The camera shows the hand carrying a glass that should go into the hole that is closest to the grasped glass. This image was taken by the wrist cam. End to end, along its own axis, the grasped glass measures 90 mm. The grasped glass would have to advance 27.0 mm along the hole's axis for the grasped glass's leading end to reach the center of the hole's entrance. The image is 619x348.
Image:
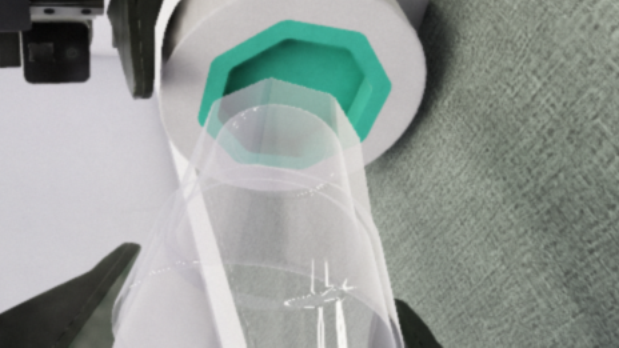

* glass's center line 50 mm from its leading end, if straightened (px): (299, 243)
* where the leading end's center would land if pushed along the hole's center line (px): (271, 101)
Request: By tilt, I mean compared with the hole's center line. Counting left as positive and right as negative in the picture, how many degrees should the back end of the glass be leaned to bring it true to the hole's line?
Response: -12°
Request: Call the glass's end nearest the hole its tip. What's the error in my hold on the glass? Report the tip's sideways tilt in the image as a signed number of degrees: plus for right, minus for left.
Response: 12°
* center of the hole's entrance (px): (295, 103)
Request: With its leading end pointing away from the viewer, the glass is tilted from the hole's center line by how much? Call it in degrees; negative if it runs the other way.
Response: 5
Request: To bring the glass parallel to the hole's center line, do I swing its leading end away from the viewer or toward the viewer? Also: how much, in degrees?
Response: toward, 5°
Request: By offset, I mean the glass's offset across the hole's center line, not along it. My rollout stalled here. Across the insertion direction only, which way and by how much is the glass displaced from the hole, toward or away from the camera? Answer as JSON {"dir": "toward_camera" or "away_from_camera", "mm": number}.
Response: {"dir": "toward_camera", "mm": 4.4}
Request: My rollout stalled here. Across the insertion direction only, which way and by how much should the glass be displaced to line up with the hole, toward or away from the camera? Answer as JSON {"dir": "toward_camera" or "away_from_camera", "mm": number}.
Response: {"dir": "away_from_camera", "mm": 4.4}
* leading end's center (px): (279, 142)
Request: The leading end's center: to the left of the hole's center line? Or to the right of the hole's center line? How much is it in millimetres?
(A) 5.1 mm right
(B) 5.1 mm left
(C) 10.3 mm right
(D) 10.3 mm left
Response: D
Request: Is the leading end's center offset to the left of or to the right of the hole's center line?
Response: left
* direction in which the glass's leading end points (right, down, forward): [0.10, -0.61, 0.79]
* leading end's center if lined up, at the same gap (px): (305, 144)
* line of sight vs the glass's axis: 42°
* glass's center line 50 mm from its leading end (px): (267, 238)
